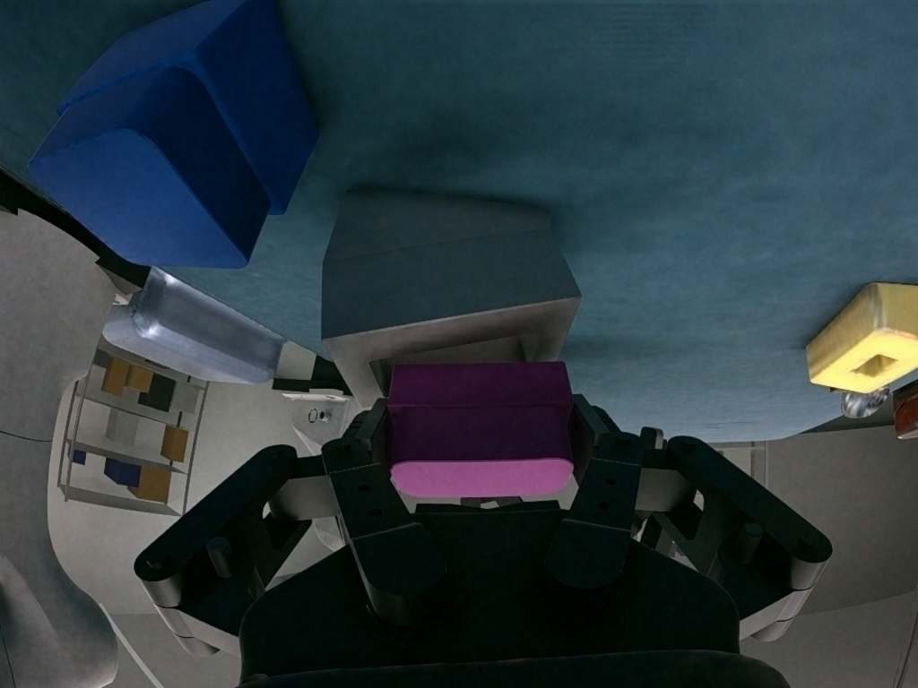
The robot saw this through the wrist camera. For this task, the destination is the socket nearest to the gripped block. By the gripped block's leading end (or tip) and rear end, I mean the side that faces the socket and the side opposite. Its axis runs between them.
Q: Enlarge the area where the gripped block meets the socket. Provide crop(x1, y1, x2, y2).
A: crop(270, 140, 650, 520)
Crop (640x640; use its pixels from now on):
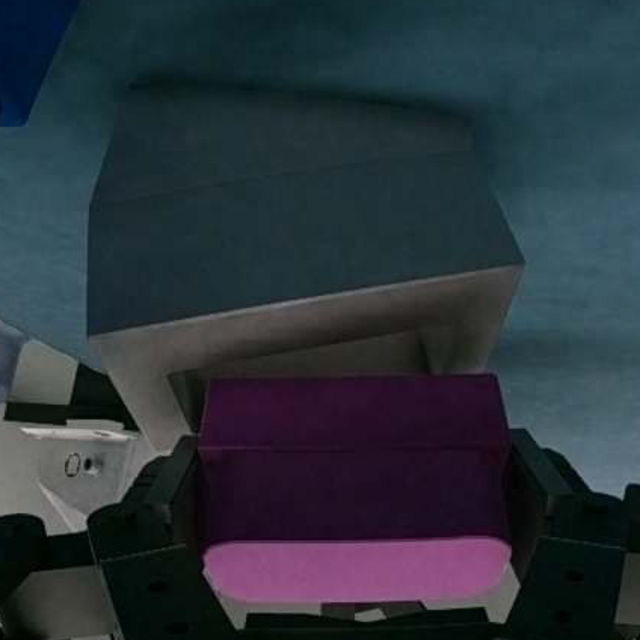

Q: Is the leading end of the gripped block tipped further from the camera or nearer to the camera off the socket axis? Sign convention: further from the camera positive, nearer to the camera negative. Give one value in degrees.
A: +15

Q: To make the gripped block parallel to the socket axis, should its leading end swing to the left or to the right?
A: Left

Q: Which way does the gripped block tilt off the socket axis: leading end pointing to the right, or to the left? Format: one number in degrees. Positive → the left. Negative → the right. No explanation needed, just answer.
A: -9

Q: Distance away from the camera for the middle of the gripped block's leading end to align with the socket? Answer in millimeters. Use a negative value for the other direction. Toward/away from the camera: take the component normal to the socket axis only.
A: -2.2

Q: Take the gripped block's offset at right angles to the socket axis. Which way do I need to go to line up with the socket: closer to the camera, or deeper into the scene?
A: Closer to the camera.

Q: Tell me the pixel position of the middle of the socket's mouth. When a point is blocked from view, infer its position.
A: (315, 383)

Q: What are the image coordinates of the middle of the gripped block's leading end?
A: (353, 420)

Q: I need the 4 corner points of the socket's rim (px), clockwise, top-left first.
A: (165, 373), (457, 322), (436, 391), (192, 435)

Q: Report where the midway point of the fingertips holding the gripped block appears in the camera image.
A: (354, 475)

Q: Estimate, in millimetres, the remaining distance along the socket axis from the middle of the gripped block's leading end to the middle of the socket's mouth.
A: 10.4 mm

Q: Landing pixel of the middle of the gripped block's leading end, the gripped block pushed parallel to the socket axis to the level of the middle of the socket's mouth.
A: (343, 381)

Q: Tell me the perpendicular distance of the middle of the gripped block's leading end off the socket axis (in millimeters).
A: 7.0
